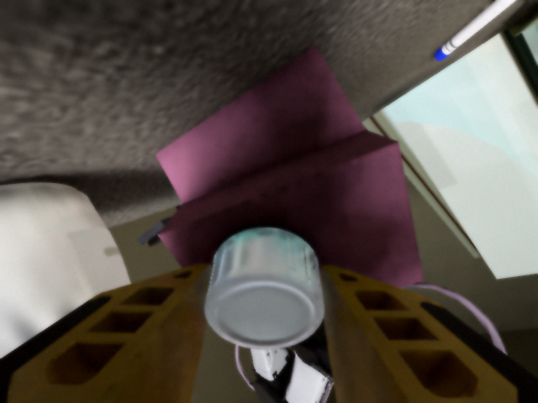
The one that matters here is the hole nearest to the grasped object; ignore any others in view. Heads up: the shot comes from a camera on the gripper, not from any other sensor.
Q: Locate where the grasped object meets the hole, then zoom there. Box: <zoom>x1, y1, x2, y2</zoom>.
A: <zoom>160, 160, 340, 340</zoom>
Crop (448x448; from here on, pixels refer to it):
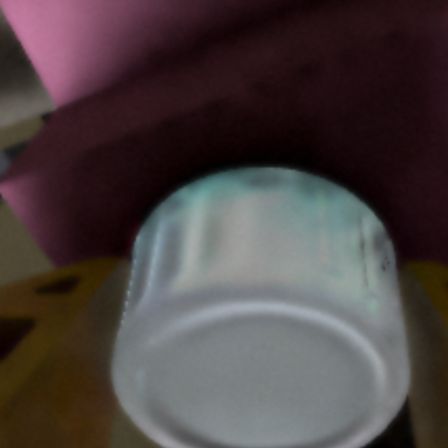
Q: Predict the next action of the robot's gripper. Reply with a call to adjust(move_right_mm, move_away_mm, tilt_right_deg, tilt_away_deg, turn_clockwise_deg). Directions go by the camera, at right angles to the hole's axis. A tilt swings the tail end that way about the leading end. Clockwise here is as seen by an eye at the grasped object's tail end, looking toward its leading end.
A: adjust(-0.6, 3.3, 0, -4, 0)
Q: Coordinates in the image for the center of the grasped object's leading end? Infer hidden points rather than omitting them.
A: (263, 272)
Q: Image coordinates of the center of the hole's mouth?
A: (260, 275)
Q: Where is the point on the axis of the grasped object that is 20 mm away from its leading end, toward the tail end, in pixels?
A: (261, 373)
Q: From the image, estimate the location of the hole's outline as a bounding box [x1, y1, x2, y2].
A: [123, 158, 396, 371]
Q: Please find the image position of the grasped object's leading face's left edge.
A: (133, 268)
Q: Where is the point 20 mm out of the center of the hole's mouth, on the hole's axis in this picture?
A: (257, 366)
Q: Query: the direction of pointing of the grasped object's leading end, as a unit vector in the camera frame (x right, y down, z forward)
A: [0.01, -0.48, 0.88]
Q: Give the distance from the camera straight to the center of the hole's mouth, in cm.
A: 11.1 cm
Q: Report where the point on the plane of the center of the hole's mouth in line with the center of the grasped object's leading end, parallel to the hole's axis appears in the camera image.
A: (264, 261)
